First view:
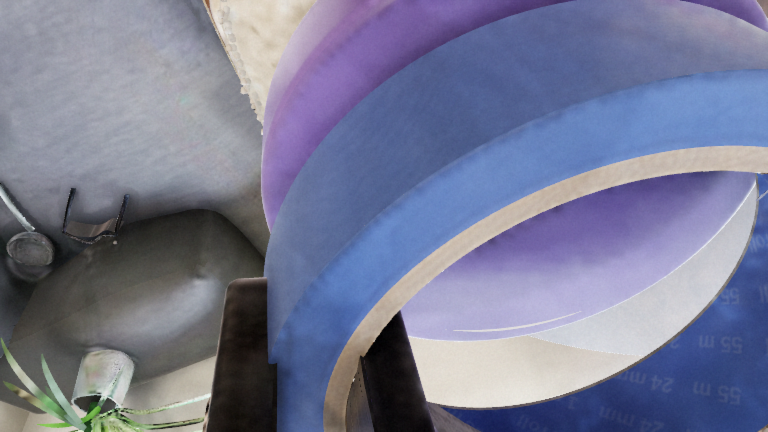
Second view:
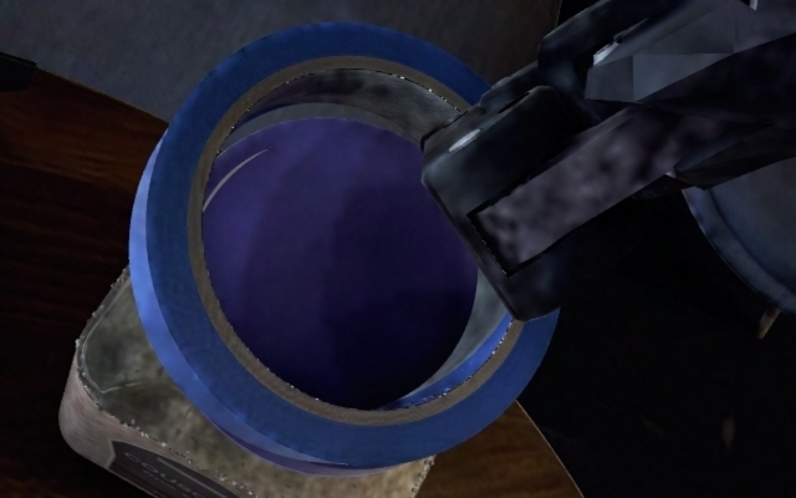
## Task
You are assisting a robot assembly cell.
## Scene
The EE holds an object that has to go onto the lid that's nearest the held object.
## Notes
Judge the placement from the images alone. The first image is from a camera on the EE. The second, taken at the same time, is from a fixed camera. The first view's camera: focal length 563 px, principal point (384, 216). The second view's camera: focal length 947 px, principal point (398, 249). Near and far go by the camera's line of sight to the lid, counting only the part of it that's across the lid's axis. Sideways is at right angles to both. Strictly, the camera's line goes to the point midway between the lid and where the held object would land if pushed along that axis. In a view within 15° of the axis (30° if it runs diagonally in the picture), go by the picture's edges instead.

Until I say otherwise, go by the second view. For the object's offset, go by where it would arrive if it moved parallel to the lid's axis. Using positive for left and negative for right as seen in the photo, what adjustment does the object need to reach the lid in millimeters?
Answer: -7.9 mm
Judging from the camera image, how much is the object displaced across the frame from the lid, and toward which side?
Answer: 7.9 mm toward the left
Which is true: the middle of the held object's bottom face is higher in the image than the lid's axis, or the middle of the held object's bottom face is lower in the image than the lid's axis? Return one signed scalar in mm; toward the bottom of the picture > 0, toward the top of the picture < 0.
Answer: -2.6
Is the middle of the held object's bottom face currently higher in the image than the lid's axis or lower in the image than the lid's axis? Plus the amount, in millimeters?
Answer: 2.6 mm higher
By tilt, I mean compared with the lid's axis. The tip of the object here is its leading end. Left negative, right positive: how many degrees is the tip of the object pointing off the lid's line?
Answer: -2.7°
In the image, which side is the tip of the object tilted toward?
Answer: Left
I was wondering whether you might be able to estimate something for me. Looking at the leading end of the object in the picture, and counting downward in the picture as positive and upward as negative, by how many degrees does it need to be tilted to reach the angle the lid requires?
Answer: +7.4°
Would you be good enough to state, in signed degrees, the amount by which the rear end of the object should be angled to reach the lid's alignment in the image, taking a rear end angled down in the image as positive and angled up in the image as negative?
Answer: -7.4°
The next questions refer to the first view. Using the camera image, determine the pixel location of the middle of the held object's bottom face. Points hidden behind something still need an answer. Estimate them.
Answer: (545, 279)
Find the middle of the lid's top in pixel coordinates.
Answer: (517, 203)
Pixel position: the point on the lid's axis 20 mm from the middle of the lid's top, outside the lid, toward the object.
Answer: (549, 289)
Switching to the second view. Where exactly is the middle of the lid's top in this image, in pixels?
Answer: (353, 281)
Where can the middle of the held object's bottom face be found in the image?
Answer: (338, 253)
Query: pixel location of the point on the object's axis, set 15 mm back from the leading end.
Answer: (360, 242)
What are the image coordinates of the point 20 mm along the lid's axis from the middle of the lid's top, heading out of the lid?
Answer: (380, 257)
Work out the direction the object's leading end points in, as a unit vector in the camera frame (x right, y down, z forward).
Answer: [-0.40, 0.18, 0.90]
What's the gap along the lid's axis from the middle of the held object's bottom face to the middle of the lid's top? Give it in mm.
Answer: 12.0 mm
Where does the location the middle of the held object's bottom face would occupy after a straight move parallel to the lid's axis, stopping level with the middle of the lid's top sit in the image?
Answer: (323, 268)
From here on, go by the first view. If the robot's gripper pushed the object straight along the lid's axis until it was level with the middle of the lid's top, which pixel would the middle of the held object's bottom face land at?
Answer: (527, 230)
